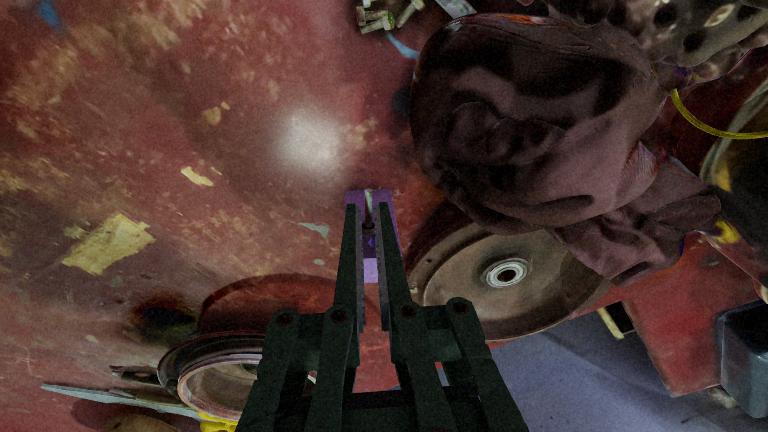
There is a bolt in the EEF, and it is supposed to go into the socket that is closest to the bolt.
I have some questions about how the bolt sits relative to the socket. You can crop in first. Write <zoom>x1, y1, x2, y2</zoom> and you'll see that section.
<zoom>320, 160, 450, 290</zoom>
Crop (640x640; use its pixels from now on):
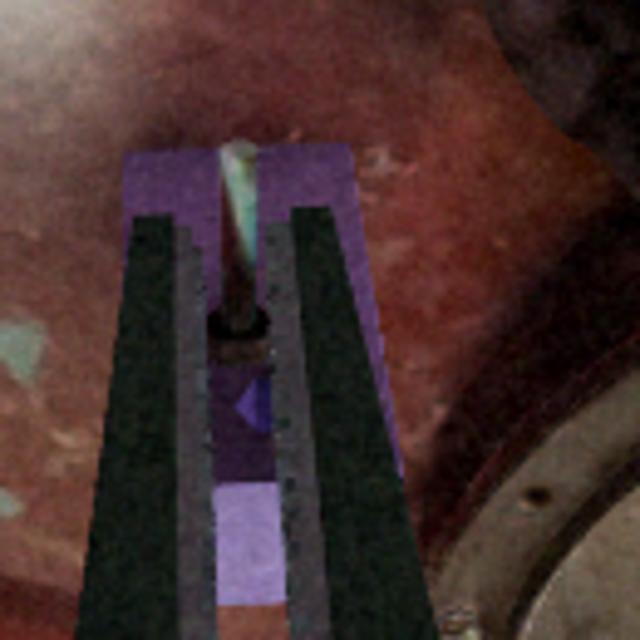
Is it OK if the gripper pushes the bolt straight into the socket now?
Not yet. Swing the bolt's tail end 7° toward the camera, pivoting on its leading end. Move the bolt 4.5 mm right and 5.9 mm away from the camera. Then slide it straight in.
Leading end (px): (238, 348)
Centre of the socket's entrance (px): (275, 404)
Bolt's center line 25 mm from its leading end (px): (232, 163)
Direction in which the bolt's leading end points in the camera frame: [0.00, 0.84, 0.55]
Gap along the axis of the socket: 15.1 mm
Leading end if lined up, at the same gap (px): (275, 314)
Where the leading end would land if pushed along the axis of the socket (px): (240, 438)
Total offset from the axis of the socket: 7.4 mm
